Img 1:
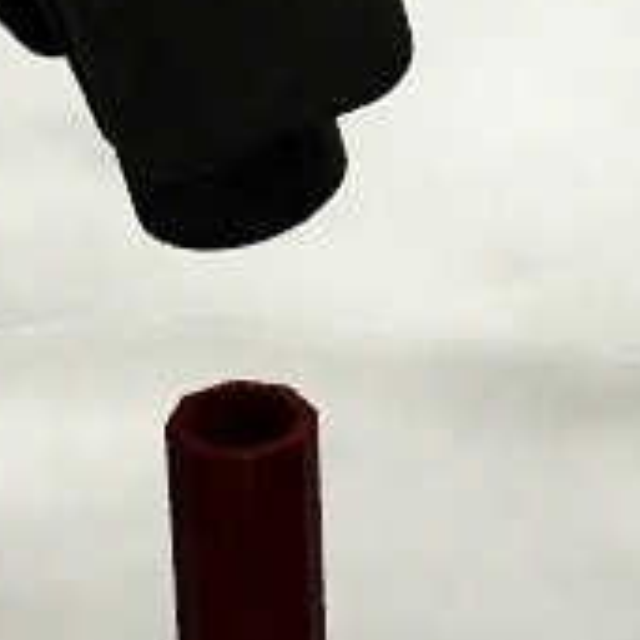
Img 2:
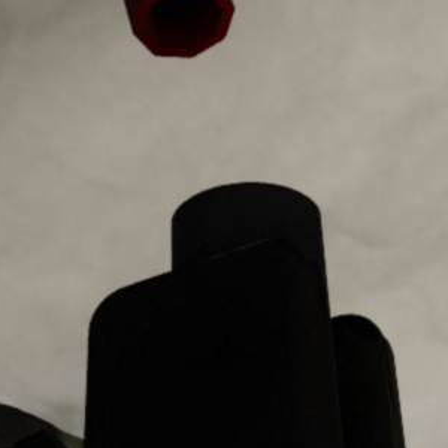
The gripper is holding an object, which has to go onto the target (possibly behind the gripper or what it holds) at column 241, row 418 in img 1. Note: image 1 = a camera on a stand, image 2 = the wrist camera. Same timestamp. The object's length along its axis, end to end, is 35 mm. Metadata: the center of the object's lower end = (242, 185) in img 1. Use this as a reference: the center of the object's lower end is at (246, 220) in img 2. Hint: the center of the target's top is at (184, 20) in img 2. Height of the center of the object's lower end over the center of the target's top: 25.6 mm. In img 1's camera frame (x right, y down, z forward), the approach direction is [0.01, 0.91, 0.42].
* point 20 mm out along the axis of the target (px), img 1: (230, 202)
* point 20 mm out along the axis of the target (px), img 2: (222, 138)
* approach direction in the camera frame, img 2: [-0.30, -0.74, 0.60]
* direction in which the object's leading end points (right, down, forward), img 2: [-0.09, -0.85, 0.53]
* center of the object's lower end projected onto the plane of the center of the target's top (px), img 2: (197, 67)
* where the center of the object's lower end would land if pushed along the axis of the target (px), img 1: (255, 470)

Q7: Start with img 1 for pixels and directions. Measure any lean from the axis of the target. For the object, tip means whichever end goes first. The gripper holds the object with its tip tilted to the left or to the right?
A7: The tip is tilted to the right.

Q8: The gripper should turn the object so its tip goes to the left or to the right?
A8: So the tip goes to the left.

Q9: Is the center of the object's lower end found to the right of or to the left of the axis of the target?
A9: right

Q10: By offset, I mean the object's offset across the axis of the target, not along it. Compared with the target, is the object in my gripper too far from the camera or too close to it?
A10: It's too close to the camera.

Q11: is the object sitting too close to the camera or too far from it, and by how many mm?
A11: too close to the camera, 8.2 mm

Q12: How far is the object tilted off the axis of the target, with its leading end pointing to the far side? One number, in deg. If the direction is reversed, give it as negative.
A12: 7

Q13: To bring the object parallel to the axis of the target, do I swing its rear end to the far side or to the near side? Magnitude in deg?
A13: far side, 7 degrees
